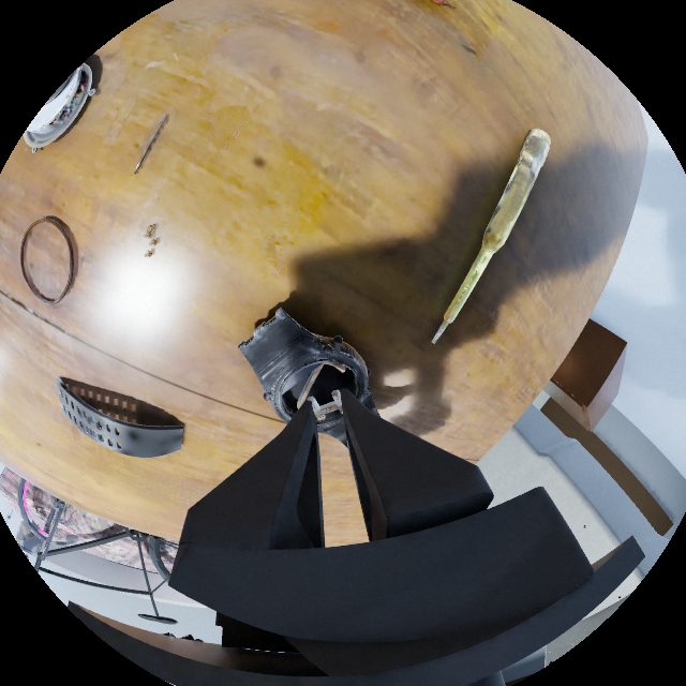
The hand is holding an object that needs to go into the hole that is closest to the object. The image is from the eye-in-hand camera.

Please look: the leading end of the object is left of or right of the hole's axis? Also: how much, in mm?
2 mm right
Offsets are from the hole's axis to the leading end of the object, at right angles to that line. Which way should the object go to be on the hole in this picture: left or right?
left
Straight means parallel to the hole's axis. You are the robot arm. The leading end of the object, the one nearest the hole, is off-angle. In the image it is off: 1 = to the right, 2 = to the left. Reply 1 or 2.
1
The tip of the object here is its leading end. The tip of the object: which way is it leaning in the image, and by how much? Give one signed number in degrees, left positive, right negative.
-9.4°
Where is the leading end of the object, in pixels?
(328, 403)
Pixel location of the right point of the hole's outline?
(359, 382)
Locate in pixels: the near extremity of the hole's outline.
(310, 365)
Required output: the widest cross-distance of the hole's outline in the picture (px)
80
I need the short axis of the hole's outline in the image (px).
59
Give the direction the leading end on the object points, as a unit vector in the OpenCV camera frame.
[-0.12, -0.50, 0.86]
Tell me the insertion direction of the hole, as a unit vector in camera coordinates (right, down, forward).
[-0.28, -0.48, 0.83]
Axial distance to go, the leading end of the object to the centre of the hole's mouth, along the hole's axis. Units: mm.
5 mm
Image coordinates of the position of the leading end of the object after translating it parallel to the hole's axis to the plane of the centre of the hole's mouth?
(325, 395)
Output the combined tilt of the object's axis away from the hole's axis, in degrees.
9.6
